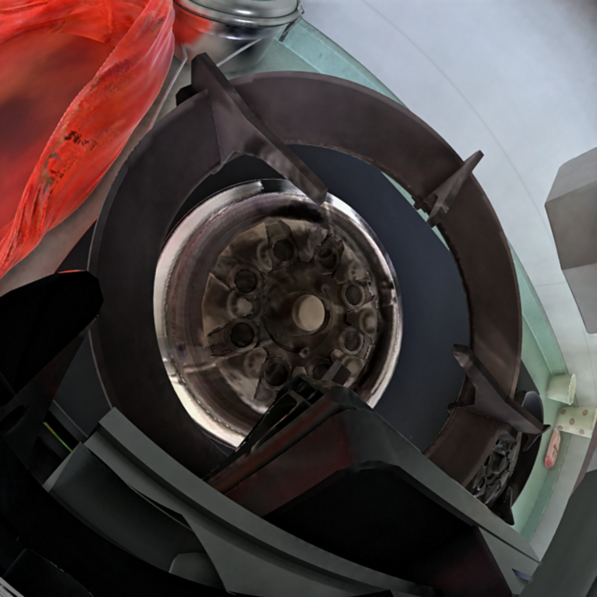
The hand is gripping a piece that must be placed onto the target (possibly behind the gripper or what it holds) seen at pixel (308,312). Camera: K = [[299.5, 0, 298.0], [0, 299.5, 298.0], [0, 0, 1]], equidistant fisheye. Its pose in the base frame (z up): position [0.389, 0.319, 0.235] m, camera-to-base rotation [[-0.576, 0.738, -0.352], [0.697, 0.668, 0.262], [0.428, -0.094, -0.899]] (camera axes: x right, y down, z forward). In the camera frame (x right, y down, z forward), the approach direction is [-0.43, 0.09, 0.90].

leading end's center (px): [346, 302]
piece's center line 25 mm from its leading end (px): [373, 290]
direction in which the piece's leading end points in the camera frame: [-0.38, 0.24, 0.89]
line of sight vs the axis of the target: 27°
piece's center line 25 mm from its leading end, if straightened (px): [375, 297]
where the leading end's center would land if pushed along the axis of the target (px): [303, 308]

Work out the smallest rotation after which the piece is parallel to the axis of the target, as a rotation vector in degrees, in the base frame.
[-7, 5, 0]

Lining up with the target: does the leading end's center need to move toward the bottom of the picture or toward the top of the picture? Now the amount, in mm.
down, 3.3 mm

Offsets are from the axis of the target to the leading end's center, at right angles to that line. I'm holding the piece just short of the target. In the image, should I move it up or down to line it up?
down

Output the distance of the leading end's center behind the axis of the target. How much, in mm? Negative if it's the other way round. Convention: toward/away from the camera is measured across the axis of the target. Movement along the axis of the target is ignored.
-3.4

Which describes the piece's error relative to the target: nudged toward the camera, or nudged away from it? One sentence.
It's nudged toward the camera.

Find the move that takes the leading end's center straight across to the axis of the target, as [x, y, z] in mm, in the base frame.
[-0.3, 4.7, 0.0]

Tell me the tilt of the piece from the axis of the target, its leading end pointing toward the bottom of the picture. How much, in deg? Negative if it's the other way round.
+9

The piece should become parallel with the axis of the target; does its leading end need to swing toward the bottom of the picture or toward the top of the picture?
up

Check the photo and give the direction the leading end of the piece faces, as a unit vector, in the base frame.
[0.08, 0.13, -0.99]
